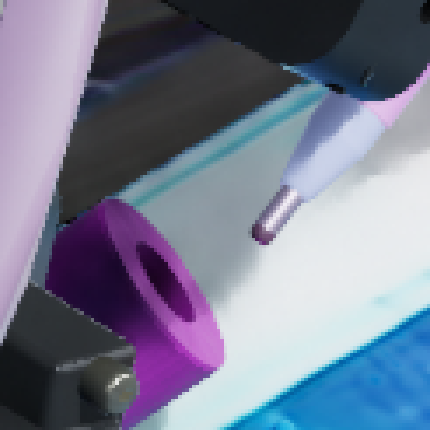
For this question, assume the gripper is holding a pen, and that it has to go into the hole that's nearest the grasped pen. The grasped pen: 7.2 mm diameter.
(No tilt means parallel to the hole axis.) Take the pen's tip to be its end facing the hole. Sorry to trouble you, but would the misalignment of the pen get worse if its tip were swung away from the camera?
No

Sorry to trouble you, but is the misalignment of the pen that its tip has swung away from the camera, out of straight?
No

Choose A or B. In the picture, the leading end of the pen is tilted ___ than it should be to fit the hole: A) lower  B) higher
A

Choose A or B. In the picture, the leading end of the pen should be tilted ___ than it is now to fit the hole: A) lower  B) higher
B

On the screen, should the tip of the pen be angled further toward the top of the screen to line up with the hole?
Yes

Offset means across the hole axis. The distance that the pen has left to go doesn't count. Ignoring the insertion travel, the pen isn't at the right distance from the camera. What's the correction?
Move it farther from the camera.

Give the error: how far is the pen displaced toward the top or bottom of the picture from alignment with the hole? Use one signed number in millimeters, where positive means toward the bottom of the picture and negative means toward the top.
+1.6 mm
